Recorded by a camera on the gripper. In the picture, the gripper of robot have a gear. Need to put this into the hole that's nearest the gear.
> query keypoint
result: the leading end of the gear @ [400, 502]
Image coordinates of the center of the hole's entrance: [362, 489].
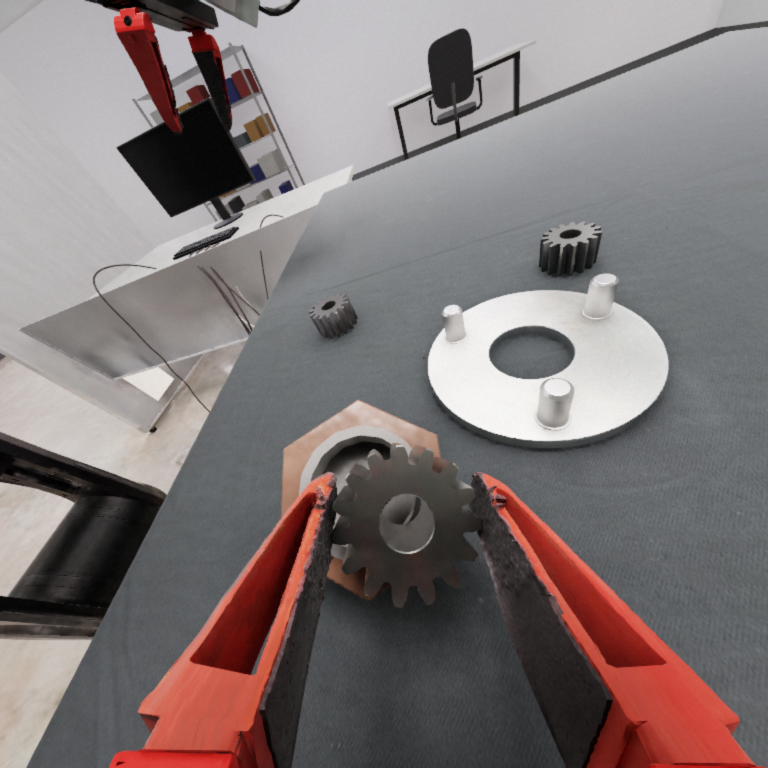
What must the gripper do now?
Tilt the gear's back end 3 degrees left and 10 degrees toward the top of the picture, pivoting on its leading end. Shift the gear 15 mm left and 5 mm toward the top of the picture. Then push it straight in.
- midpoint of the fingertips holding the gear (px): [402, 497]
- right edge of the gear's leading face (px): [458, 501]
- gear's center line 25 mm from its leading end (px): [406, 522]
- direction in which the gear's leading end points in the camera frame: [-0.02, 0.18, 0.98]
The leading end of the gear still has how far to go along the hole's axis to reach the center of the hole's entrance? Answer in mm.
Can't tell exactly when looking along the axis: about 1 to 14 mm. A side view would help.
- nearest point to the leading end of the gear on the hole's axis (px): [360, 488]
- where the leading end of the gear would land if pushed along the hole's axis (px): [399, 501]
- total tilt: 11 degrees
